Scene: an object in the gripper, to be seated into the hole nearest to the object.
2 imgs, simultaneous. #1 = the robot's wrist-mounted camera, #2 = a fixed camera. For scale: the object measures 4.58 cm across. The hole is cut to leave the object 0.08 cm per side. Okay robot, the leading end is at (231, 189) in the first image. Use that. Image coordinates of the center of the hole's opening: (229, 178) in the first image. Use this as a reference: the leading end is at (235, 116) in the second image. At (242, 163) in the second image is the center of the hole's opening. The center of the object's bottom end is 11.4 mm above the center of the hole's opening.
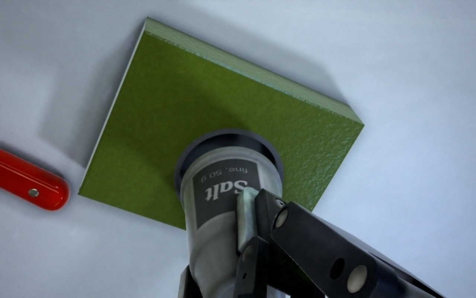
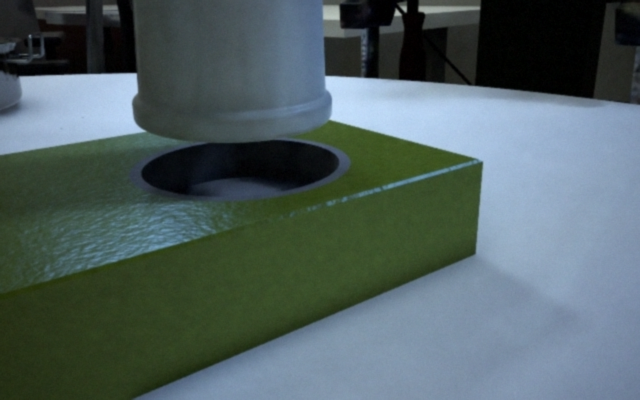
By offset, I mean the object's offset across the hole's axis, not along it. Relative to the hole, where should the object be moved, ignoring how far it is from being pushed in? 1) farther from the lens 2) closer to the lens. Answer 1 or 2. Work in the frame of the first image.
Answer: 1

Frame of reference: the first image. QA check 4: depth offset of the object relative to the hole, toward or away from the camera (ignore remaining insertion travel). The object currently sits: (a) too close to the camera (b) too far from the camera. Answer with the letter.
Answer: a

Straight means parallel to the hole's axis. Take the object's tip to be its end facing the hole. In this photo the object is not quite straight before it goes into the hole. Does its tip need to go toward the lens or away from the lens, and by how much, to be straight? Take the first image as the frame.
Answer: Away from the lens, 2.2°

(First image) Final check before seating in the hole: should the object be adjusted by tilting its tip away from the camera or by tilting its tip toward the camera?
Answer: It should be adjusted by tilting its tip 2.2° away from the camera.

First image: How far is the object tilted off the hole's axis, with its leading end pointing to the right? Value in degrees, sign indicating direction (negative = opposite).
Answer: +1.3

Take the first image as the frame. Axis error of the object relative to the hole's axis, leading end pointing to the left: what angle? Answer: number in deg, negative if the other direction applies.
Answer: -1.3
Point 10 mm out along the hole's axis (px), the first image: (231, 189)
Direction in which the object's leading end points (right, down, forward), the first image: [-0.09, -0.48, 0.87]
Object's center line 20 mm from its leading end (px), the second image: (230, 29)
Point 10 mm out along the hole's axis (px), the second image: (239, 123)
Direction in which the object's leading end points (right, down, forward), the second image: [-0.01, 0.93, 0.38]
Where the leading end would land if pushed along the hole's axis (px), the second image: (238, 163)
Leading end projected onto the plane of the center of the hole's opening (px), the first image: (228, 177)

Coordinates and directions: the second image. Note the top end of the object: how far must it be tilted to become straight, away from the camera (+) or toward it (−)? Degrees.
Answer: 2.2°
